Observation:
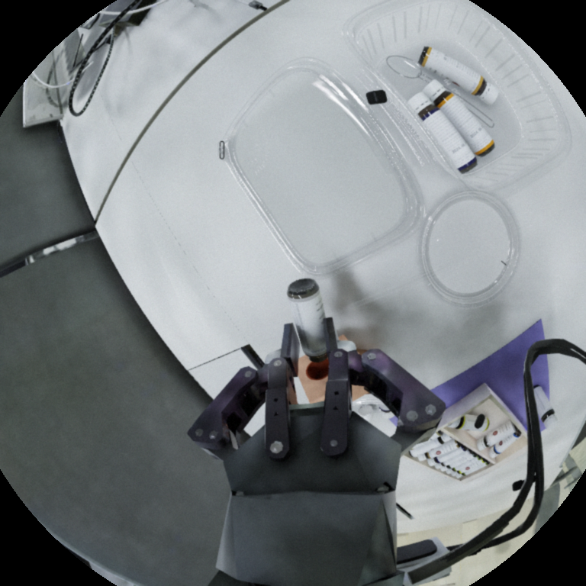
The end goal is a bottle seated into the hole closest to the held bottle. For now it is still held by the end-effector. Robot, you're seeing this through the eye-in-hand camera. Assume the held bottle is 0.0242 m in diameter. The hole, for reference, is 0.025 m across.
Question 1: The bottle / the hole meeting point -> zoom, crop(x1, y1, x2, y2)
crop(240, 280, 380, 420)
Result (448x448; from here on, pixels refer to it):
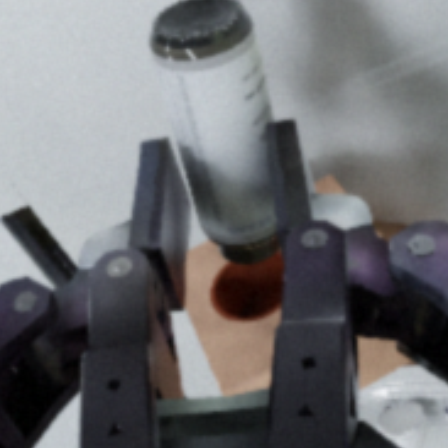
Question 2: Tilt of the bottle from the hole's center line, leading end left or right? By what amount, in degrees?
Left, 9°
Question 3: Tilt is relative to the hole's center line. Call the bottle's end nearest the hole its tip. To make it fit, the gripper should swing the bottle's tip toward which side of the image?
Right
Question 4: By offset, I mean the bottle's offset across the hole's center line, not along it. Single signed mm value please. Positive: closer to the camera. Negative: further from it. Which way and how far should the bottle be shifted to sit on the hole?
-8.1
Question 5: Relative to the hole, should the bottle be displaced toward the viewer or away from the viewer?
Away from the viewer
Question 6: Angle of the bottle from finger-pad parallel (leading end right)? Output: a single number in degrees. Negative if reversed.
0
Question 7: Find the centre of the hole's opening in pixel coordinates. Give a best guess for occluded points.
[253, 284]
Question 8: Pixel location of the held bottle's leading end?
[250, 239]
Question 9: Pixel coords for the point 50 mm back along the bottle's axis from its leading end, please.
[215, 90]
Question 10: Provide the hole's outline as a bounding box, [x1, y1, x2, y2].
[215, 252, 293, 317]
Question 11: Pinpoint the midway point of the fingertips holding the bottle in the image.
[230, 160]
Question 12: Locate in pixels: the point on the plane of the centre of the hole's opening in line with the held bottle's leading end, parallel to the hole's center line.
[277, 294]
